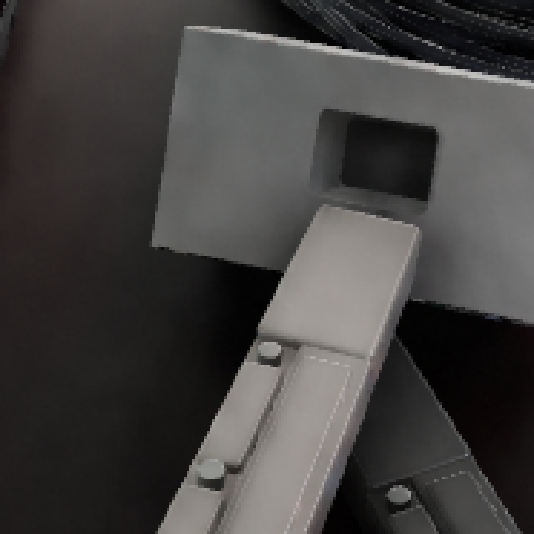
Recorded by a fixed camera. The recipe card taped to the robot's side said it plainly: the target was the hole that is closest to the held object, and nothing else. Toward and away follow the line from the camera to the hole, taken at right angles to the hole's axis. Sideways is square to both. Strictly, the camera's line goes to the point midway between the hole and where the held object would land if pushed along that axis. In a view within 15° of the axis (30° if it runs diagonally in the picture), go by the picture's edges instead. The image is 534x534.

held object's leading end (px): (368, 239)
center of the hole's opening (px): (372, 161)
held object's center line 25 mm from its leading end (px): (326, 337)
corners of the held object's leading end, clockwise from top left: (320, 200), (424, 225), (415, 278), (315, 254)
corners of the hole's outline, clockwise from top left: (320, 106), (440, 129), (425, 217), (306, 194)
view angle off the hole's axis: 16 degrees
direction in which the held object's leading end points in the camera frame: [0.15, -0.53, 0.83]
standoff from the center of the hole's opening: 3.3 mm
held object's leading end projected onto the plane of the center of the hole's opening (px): (373, 237)
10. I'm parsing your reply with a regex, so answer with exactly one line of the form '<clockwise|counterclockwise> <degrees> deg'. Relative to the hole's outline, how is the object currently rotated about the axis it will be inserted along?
clockwise 5 deg
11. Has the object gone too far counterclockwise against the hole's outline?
No
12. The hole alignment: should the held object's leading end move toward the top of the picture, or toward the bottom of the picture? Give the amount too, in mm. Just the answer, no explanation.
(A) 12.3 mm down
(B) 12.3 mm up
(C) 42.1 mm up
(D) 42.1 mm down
B
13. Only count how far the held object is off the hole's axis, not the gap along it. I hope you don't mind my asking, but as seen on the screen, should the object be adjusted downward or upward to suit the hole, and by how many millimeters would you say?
Upward, 12.3 mm
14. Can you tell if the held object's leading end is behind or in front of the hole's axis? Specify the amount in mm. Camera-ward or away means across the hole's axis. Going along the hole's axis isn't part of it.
4.7 mm behind
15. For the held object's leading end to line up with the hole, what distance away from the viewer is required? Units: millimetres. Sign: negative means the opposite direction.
-4.7
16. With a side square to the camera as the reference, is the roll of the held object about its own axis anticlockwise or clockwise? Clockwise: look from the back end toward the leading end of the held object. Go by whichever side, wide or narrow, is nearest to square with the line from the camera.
anticlockwise
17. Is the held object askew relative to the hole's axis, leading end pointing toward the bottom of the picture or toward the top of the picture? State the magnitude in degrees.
26 degrees up
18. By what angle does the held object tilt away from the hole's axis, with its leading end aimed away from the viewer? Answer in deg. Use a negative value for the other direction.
-13
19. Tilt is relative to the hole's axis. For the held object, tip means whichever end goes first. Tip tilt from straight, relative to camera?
13° toward the camera.
